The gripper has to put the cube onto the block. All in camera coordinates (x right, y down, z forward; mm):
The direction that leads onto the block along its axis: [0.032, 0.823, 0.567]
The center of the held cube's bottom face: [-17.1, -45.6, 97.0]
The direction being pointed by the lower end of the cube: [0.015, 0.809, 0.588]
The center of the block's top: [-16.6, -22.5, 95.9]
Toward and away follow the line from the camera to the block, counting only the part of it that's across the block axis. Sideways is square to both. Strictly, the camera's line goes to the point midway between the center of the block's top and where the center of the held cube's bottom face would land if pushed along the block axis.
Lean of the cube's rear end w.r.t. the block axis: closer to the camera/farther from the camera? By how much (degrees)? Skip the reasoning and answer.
2 degrees closer
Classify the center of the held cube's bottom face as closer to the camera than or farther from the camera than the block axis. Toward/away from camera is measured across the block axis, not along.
Farther
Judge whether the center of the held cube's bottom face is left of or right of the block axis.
Right
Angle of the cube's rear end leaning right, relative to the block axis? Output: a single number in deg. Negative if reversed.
1
